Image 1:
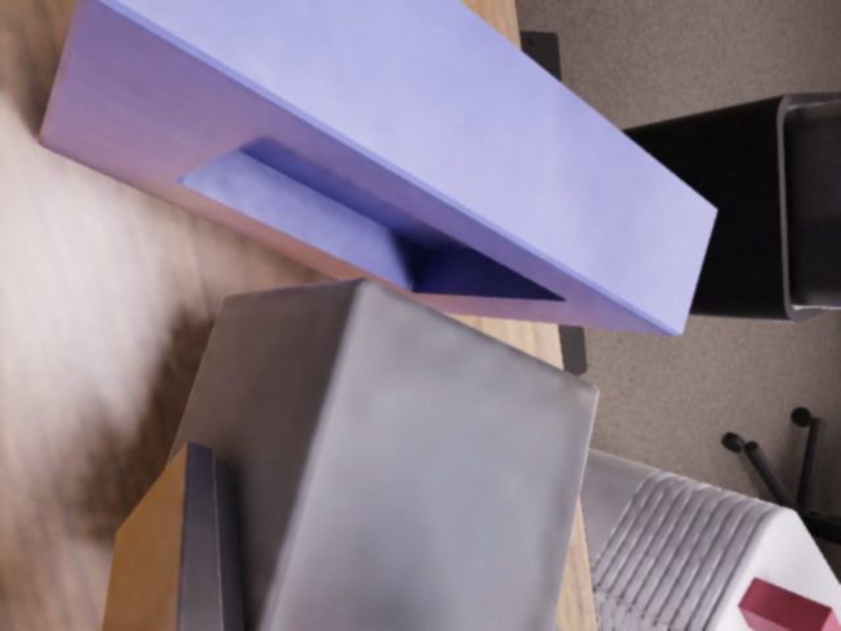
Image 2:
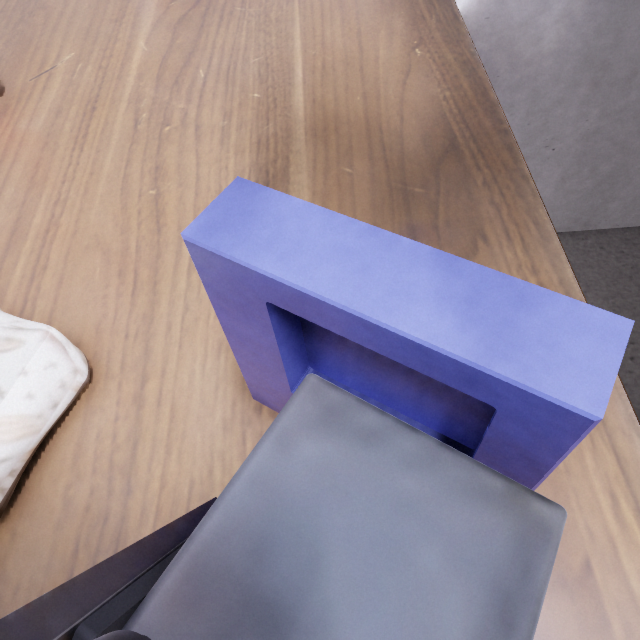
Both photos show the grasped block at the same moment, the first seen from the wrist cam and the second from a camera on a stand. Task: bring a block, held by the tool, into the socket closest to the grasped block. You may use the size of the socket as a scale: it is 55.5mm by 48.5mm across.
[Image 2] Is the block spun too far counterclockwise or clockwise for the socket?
Clockwise
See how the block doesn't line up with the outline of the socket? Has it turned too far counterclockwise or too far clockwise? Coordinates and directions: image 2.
clockwise
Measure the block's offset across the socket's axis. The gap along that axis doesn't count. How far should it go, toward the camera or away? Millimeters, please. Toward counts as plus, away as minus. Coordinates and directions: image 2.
-1.1 mm
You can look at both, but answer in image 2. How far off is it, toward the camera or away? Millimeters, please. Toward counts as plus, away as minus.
+1.1 mm
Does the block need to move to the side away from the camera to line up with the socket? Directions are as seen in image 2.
Yes
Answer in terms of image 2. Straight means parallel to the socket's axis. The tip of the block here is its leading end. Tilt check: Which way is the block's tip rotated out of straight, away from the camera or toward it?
The tip is rotated 7° away from the camera.
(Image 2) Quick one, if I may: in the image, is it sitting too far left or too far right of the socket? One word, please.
right
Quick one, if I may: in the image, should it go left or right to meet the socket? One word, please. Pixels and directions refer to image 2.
left
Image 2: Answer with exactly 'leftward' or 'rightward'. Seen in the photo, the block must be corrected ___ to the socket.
leftward
